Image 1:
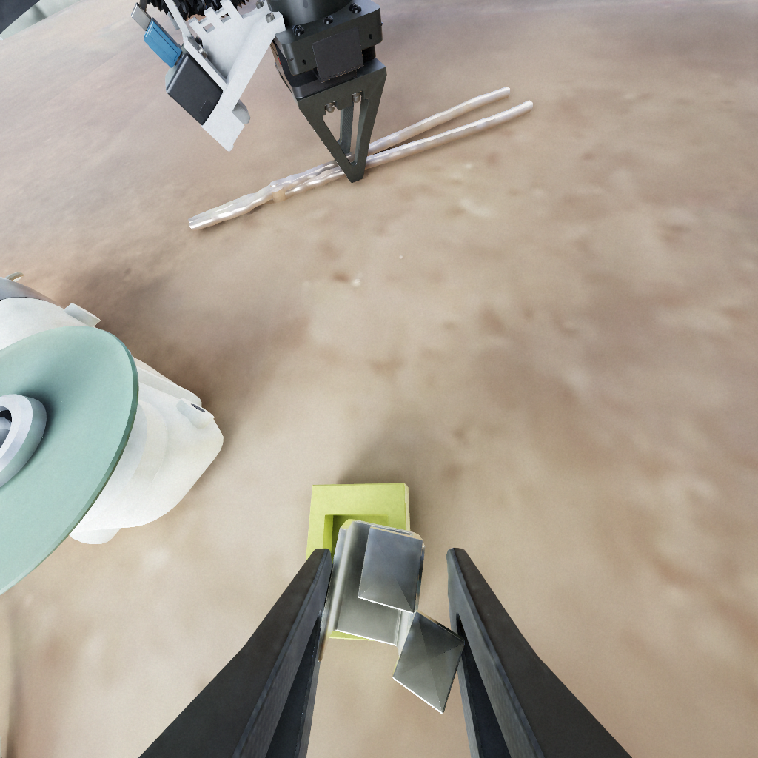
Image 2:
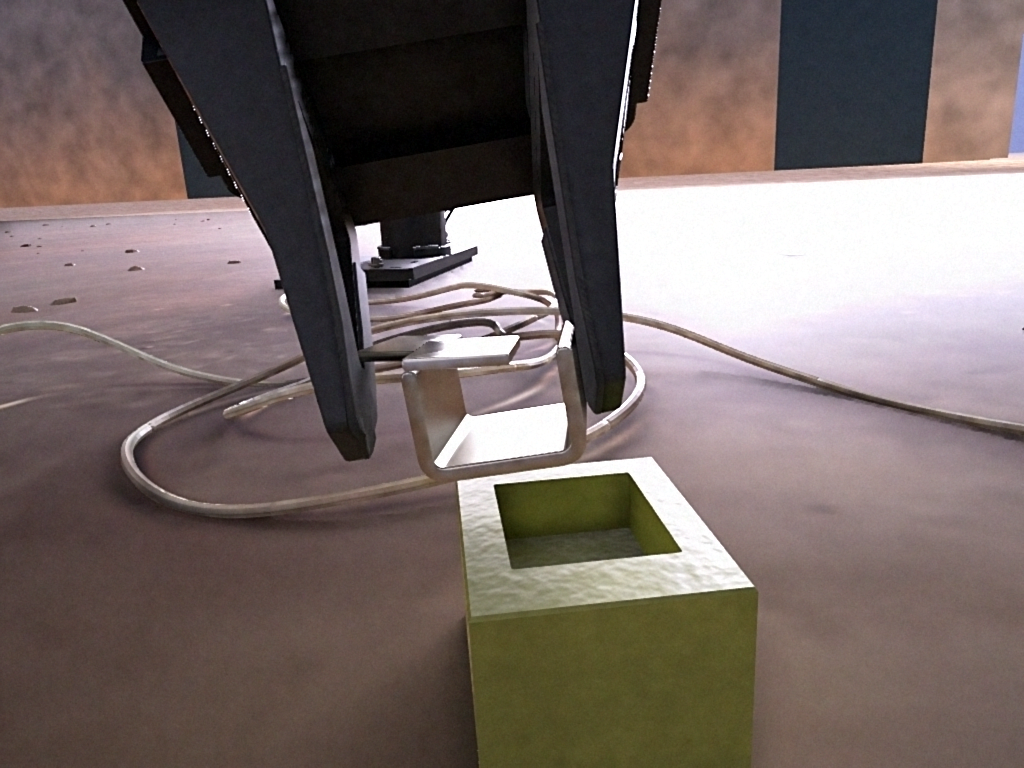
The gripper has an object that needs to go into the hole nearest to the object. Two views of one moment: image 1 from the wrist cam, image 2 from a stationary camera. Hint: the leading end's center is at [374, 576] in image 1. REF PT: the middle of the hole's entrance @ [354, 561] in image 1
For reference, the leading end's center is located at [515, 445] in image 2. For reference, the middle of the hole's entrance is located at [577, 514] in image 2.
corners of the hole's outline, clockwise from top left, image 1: [324, 514], [388, 514], [389, 616], [318, 613]
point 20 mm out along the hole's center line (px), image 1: [340, 573]
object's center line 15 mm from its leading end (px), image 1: [372, 596]
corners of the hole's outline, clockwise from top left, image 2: [493, 484], [628, 472], [683, 552], [511, 569]
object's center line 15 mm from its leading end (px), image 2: [499, 360]
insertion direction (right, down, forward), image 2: [0.05, 0.96, 0.27]
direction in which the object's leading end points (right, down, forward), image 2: [0.18, 0.97, 0.18]
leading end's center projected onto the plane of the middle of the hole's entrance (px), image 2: [518, 515]
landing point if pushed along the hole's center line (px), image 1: [380, 568]

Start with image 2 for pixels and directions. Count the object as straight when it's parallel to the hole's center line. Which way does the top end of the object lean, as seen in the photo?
Left

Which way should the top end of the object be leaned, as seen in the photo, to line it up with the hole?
Right

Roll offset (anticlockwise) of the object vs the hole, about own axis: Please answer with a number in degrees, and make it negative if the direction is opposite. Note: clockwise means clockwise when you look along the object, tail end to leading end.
-11

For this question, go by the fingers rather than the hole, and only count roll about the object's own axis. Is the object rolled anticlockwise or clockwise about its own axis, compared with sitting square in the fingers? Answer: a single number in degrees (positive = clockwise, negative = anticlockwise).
10

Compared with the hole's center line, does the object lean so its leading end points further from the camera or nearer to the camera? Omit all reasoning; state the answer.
nearer

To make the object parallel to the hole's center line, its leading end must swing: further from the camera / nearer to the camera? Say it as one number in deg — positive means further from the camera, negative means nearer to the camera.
5

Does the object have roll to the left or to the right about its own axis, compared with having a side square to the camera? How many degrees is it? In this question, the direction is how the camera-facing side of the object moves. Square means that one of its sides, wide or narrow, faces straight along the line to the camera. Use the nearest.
8° left
